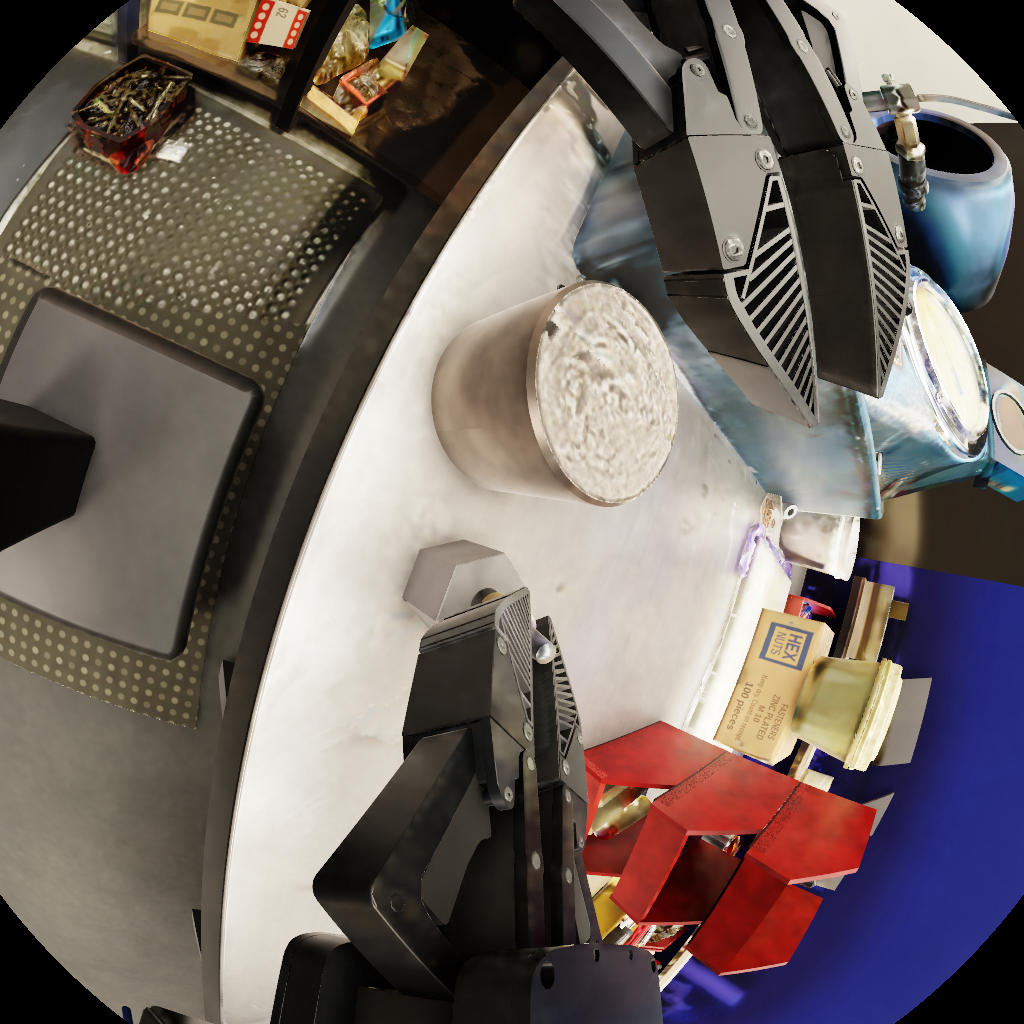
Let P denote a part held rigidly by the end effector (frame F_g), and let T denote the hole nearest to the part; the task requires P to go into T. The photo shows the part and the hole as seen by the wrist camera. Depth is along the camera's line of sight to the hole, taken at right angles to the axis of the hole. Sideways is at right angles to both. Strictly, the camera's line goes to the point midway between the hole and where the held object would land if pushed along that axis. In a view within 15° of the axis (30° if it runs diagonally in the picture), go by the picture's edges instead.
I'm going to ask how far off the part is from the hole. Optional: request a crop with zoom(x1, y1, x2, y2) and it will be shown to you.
zoom(430, 510, 610, 690)
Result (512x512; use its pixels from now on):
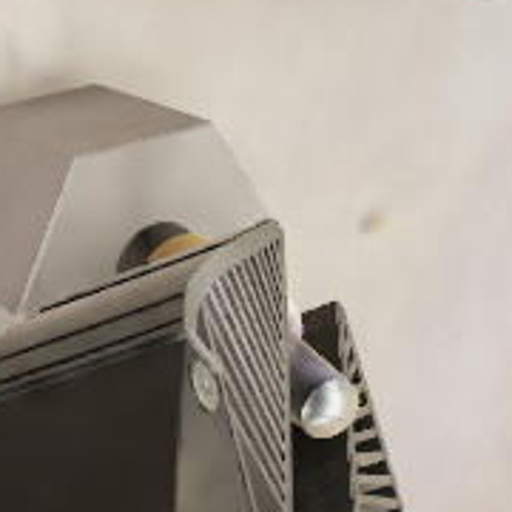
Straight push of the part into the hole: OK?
Not yet. Swing the part's tail end 8 degrees up in the image and 7 degrees away from the camera, pivoting on its leading end. Then slide it straight in.
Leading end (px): (184, 281)
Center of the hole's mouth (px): (158, 271)
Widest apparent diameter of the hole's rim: 104 px
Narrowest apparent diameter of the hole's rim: 81 px
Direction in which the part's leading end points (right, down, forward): [-0.45, -0.19, 0.87]
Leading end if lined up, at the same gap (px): (182, 283)
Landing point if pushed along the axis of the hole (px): (160, 269)
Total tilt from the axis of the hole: 11 degrees
